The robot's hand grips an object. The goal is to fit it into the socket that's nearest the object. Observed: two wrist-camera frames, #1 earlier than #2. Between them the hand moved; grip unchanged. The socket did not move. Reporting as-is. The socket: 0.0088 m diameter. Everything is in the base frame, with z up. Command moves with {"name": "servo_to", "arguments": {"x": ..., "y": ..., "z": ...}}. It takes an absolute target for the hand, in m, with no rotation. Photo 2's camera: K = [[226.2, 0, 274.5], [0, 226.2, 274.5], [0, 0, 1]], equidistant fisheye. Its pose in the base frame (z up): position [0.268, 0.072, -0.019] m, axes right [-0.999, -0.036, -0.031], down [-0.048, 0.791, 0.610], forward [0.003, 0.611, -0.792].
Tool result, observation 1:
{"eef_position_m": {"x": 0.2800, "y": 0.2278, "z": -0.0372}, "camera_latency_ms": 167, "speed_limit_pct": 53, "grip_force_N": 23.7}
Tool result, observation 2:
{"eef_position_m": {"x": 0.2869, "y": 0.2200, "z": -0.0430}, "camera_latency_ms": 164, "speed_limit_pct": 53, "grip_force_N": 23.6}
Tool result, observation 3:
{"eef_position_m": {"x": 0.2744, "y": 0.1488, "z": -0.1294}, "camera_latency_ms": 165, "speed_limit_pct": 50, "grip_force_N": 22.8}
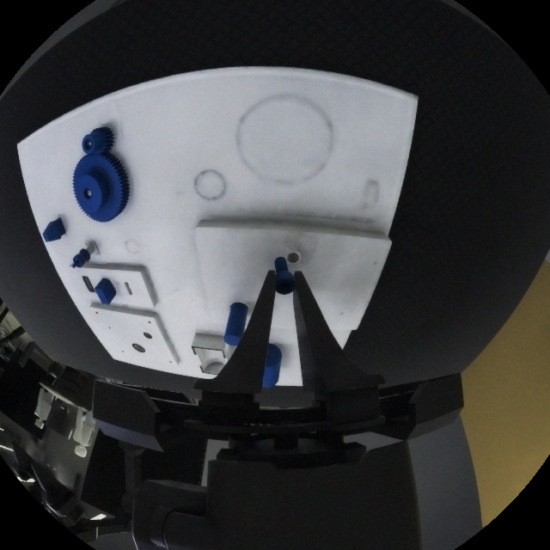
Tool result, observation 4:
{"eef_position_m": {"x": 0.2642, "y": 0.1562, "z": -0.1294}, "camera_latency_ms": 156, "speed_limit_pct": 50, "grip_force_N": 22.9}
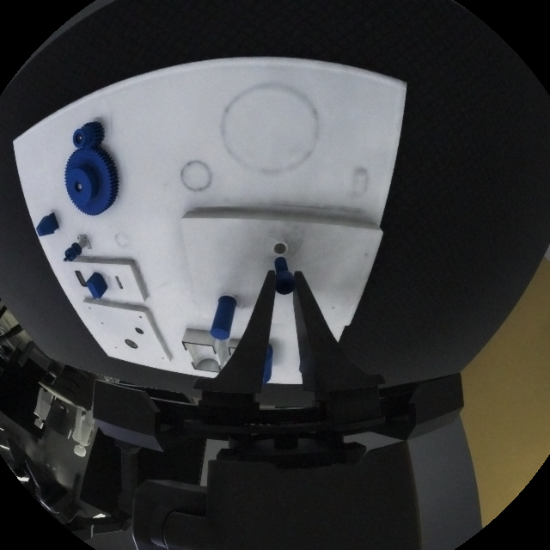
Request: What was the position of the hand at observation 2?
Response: {"x": 0.2869, "y": 0.2200, "z": -0.0430}
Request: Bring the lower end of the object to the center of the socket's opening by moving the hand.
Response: {"name": "servo_to", "arguments": {"x": 0.2645, "y": 0.1540, "z": -0.1423}}
